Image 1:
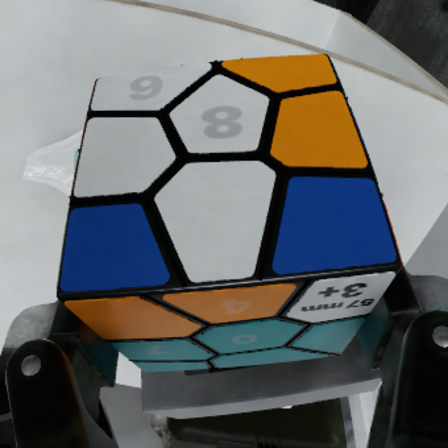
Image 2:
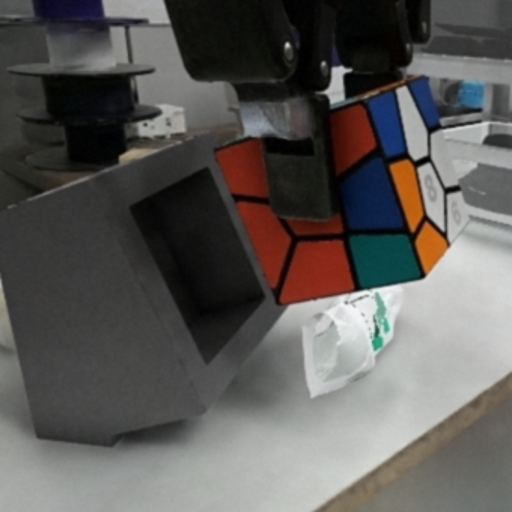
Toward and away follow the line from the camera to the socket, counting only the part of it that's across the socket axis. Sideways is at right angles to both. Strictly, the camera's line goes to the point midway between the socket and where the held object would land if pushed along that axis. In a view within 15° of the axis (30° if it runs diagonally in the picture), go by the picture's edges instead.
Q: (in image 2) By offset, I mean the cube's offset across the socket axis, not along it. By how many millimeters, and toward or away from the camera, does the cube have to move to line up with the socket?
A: 2 mm away from the camera.

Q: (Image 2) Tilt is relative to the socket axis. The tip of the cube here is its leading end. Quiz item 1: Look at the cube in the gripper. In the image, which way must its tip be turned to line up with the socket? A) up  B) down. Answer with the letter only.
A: B

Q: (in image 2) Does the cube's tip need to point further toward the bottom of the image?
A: Yes

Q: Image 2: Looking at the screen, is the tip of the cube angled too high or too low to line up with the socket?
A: Too high

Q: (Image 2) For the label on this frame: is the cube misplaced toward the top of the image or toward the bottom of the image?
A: Top

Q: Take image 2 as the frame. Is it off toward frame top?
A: Yes

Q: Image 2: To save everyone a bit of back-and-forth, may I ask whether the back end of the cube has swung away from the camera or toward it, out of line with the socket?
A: Toward
